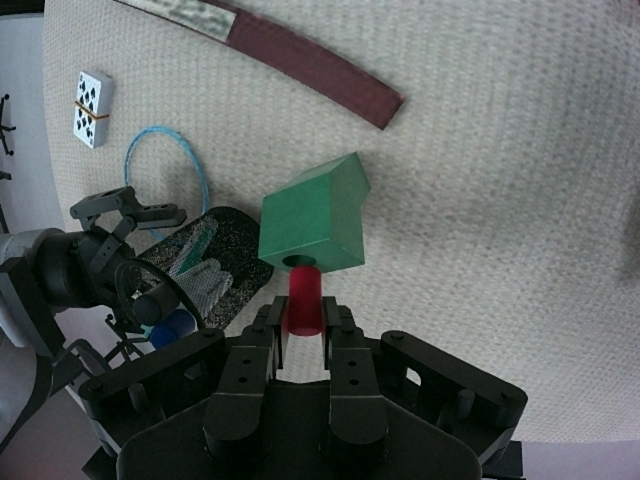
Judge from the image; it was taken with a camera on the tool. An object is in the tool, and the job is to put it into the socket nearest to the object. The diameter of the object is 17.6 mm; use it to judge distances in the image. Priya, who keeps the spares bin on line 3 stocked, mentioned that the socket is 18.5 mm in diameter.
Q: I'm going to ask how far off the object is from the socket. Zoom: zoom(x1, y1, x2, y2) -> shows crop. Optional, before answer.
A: zoom(260, 250, 370, 360)
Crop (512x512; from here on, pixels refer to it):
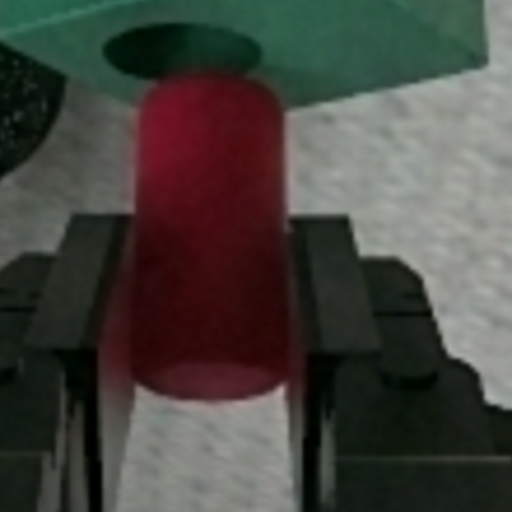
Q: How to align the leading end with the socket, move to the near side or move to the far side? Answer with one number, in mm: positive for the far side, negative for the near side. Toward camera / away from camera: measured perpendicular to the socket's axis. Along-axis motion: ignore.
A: -8.0
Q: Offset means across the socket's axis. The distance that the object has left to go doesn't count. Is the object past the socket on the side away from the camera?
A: Yes
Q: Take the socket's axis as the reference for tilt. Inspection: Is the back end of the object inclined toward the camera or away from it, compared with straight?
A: The back end is inclined 10° toward the camera.
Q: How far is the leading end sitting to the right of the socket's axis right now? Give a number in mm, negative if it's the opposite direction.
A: 3.4
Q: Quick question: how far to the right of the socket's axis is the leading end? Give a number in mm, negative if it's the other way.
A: 3.4
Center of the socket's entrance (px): [182, 54]
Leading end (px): [211, 103]
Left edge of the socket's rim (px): [101, 53]
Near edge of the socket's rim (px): [182, 23]
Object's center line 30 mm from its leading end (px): [210, 341]
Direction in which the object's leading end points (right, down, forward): [-0.02, -0.81, 0.58]
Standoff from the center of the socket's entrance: 3.0 mm
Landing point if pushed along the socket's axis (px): [211, 80]
